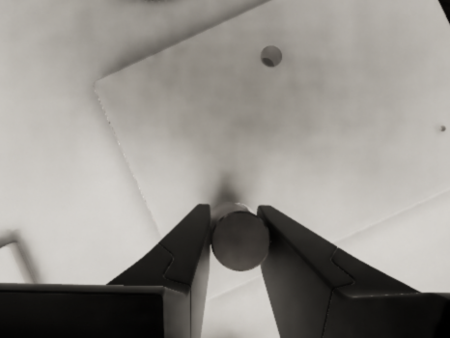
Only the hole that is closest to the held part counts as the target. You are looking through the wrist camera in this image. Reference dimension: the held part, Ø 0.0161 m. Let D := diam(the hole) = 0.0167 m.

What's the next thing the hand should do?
Shift the held part 4 mm right and 1 mm toward the bottom of the picture. Then push it straight in.
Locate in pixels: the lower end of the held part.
[227, 221]
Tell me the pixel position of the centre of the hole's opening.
[236, 223]
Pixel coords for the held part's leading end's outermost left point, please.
[207, 221]
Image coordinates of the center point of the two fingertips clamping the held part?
[228, 219]
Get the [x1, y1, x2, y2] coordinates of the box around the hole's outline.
[216, 203, 256, 242]
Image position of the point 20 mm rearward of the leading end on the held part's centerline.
[231, 227]
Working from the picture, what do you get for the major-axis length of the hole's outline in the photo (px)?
40
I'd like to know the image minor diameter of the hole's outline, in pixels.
39
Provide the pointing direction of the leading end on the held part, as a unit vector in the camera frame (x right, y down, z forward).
[0.02, 0.04, 1.00]
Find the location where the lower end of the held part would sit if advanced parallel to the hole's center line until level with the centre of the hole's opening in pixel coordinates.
[226, 220]
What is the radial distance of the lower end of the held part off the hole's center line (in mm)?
4
